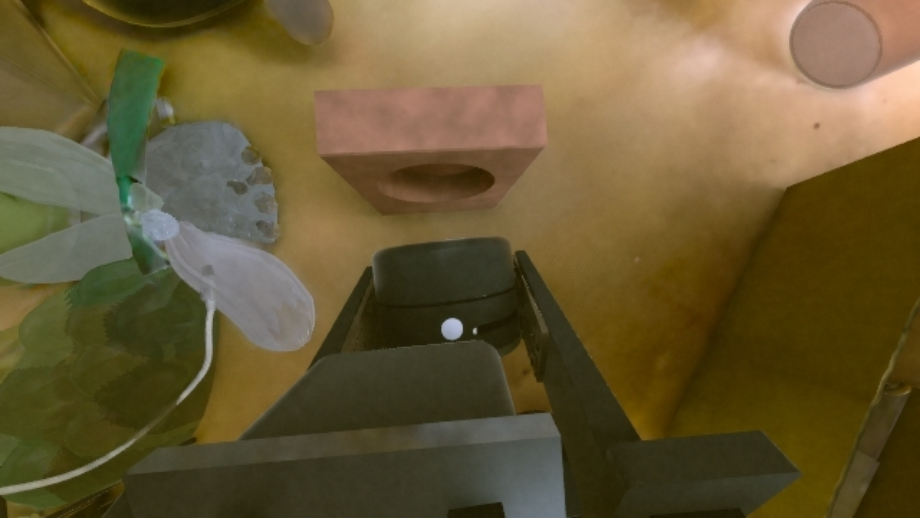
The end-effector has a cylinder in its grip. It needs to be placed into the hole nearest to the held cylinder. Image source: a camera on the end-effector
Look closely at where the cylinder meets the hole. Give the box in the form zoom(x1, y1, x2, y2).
zoom(220, 0, 690, 470)
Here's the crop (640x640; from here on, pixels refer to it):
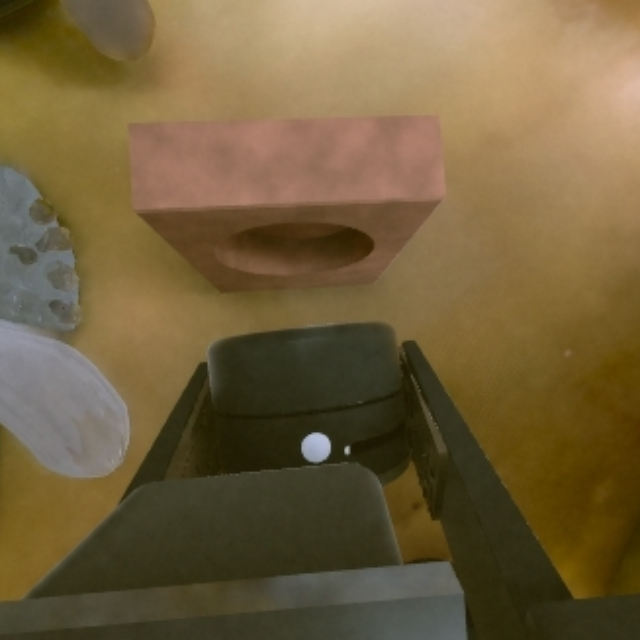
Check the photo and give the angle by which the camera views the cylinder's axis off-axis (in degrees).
88
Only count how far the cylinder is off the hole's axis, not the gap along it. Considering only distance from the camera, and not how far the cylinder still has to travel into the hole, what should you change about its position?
Move it farther from the camera
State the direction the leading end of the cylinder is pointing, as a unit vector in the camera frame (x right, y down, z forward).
[-0.11, -0.99, -0.03]
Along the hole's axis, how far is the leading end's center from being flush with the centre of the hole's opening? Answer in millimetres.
30.0 mm
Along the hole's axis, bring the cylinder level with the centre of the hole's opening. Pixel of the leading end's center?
(294, 232)
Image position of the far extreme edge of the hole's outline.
(297, 274)
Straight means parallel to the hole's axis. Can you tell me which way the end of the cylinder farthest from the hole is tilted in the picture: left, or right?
Right
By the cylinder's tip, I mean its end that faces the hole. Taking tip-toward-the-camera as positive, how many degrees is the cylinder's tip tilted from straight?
4 degrees
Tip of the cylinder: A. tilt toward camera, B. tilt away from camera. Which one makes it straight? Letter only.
B
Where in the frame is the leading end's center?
(301, 330)
